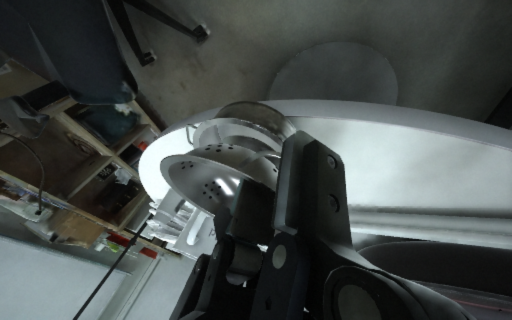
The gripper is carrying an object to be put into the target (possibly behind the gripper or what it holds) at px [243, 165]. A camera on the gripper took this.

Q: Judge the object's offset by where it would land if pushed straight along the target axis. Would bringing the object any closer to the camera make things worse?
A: Yes
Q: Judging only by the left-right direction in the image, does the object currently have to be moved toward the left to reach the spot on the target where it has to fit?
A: Yes
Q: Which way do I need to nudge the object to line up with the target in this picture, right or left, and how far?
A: Left, 4 mm
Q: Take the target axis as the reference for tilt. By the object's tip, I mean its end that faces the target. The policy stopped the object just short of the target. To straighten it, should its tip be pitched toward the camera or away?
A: Its tip should be pitched away from the camera.
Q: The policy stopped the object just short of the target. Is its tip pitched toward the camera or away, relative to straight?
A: Its tip is pitched toward the camera.
